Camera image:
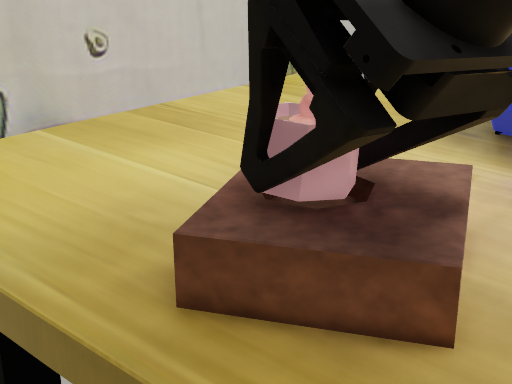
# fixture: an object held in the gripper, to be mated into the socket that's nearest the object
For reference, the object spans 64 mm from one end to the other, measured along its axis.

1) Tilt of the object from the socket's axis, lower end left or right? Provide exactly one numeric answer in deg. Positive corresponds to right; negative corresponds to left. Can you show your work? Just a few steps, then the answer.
Lower end at [299, 184]
30 mm back along its center line: [306, 116]
If it were straight, that would be at [300, 116]
The difference has a component of 5.8 px right
At about 2.39 px/mm, that's 5.8 / 2.39 = 2.4 mm
Its top leans asin(2.4 / 30) = 5° that way, so its lower end points left
Answer: -5
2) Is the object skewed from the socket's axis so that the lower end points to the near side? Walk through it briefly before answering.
If it were straight, the object would be seen about 71° from end-on
It's seen about 73° from end-on
Its top leans 73 - 71 = 2° to the far side, so its lower end points to the near side
Answer: Yes
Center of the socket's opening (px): [315, 186]
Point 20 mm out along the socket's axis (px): [316, 142]
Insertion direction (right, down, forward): [0.01, 0.94, 0.34]
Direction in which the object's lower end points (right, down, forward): [-0.07, 0.95, 0.31]
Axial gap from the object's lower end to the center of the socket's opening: 2.5 mm
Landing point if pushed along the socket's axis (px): [299, 189]
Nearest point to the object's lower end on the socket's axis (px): [315, 181]
